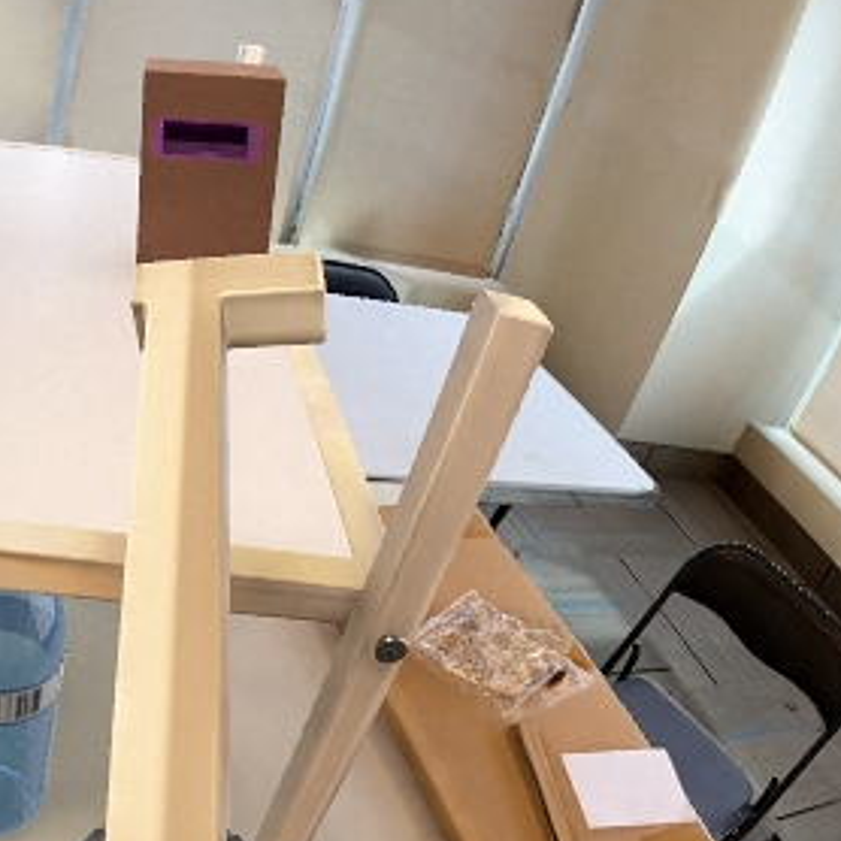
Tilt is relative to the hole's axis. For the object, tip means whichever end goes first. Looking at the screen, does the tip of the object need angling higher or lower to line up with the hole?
Lower
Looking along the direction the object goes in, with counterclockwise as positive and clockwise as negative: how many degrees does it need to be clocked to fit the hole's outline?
-10°
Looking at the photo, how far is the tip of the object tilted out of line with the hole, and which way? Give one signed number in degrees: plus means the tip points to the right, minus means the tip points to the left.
2°
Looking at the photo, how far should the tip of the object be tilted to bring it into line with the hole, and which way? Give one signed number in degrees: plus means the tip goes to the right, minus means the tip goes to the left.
-2°
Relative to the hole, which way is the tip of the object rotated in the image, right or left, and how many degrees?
Right, 2 degrees
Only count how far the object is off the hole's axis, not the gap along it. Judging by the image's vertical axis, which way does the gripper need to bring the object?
Down
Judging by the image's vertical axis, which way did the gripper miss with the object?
Up
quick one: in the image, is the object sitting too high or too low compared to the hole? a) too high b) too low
a
